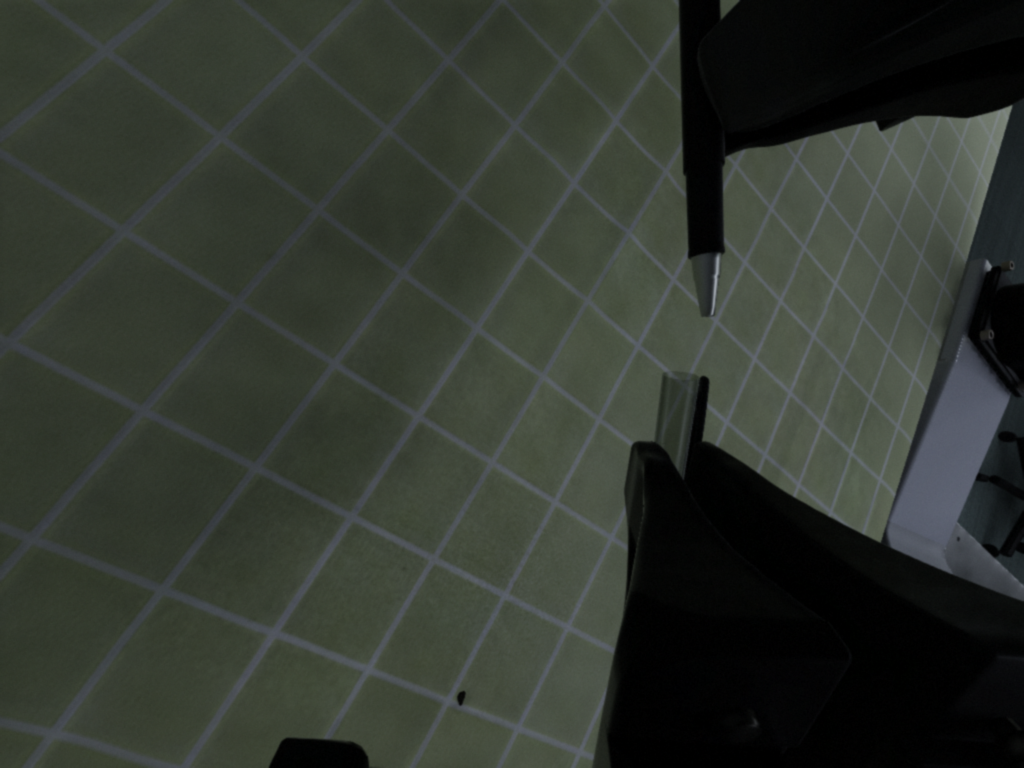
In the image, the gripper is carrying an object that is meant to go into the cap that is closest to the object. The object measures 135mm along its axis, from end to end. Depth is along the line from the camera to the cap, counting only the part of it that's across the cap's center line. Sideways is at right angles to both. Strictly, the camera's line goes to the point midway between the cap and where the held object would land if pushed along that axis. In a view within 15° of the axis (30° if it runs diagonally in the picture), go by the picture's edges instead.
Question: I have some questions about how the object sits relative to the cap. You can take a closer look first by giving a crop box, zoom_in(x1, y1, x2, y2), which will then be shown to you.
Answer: zoom_in(520, 160, 810, 450)
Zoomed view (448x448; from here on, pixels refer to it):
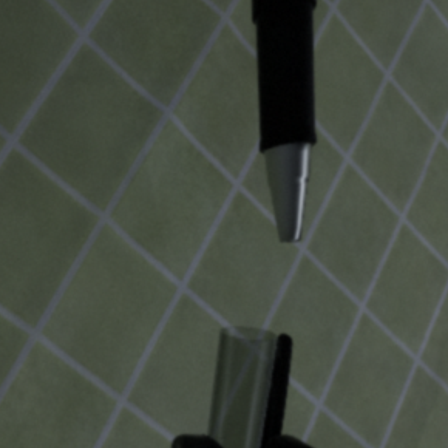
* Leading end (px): x=290, y=242
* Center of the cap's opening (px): x=248, y=333
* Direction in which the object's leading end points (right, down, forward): [0.07, 0.99, 0.08]
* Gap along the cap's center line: 17.2 mm
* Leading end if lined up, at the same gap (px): x=261, y=238
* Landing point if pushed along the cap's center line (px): x=274, y=340
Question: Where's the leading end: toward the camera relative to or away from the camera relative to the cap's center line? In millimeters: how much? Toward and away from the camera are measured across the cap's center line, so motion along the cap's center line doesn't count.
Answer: Toward, 3.3 mm
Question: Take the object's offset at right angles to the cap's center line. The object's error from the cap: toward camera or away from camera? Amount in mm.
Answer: Toward camera, 3.3 mm.
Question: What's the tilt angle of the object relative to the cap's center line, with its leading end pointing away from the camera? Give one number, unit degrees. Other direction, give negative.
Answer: -9
